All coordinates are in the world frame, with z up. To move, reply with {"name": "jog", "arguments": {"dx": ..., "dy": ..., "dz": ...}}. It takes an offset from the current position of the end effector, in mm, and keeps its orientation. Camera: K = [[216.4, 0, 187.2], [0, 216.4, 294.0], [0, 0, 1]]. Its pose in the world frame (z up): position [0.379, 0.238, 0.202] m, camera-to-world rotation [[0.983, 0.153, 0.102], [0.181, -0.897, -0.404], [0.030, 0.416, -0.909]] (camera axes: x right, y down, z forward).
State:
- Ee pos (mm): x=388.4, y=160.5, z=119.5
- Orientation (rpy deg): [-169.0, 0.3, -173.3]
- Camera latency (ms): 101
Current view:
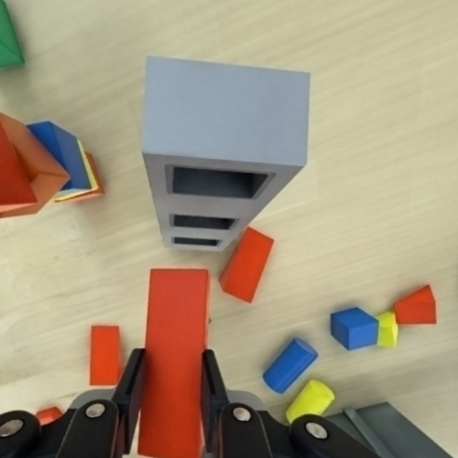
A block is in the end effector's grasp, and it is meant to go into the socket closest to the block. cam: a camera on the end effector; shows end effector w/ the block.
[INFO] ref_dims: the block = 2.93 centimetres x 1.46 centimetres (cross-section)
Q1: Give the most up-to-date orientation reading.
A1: [-169.0, 0.3, -173.3]
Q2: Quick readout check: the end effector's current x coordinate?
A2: 388.4 mm
